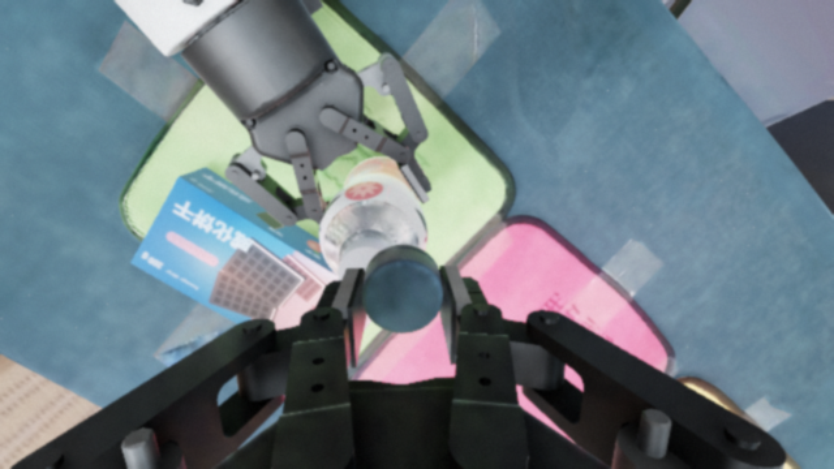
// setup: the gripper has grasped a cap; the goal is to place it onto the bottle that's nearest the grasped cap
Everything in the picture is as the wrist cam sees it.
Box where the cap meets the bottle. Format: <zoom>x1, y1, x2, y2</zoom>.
<zoom>300, 160, 520, 380</zoom>
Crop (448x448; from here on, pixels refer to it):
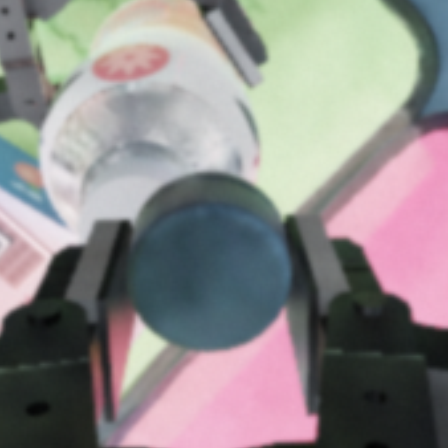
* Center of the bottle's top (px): (135, 230)
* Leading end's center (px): (209, 243)
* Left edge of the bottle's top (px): (77, 225)
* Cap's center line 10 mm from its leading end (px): (209, 264)
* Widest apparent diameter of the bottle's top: 115 px
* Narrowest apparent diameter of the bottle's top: 106 px
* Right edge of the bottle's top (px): (193, 236)
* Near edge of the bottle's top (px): (140, 176)
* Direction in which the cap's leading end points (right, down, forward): [-0.04, -0.29, 0.95]
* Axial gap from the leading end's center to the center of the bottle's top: 23 mm
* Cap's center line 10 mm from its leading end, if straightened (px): (209, 264)
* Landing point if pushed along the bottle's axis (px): (208, 204)
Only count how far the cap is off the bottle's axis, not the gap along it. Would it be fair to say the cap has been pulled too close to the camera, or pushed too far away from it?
pulled
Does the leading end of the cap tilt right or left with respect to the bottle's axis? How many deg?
0 deg
